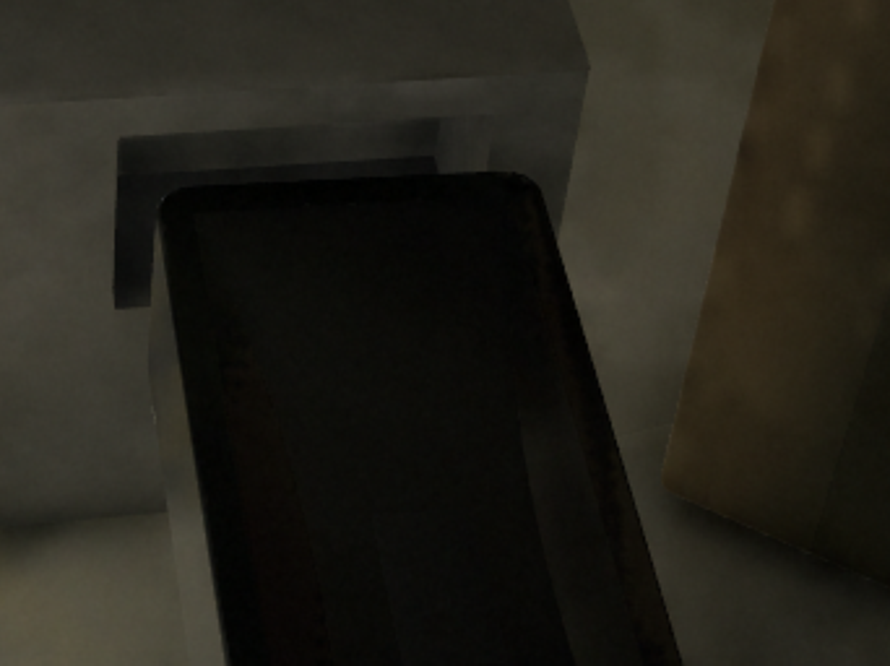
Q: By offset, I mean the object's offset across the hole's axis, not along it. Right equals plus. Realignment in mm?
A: -3.0 mm
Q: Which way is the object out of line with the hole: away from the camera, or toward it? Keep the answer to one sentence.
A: It is out of line toward the camera.
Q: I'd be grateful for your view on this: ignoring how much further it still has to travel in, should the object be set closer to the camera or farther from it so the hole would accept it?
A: farther
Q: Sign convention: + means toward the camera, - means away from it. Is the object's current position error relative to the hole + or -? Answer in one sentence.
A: The error is +.
